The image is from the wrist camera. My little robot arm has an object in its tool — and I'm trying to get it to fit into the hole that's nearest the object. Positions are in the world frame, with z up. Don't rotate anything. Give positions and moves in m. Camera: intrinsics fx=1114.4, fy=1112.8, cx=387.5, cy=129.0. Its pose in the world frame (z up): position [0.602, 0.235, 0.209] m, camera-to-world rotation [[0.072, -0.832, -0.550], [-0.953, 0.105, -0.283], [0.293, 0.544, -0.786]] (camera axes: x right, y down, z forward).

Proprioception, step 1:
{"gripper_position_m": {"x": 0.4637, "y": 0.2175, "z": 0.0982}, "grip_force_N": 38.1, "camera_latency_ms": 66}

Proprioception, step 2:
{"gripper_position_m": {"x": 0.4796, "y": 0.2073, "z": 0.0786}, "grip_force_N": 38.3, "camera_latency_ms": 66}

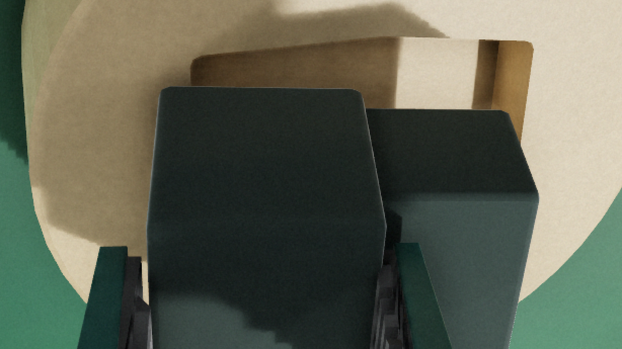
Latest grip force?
38.3 N
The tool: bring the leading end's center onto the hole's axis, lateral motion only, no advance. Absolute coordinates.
{"x": 0.4812, "y": 0.1982, "z": 0.0786}
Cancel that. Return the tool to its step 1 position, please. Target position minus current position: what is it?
{"x": -0.0159, "y": 0.0102, "z": 0.0196}
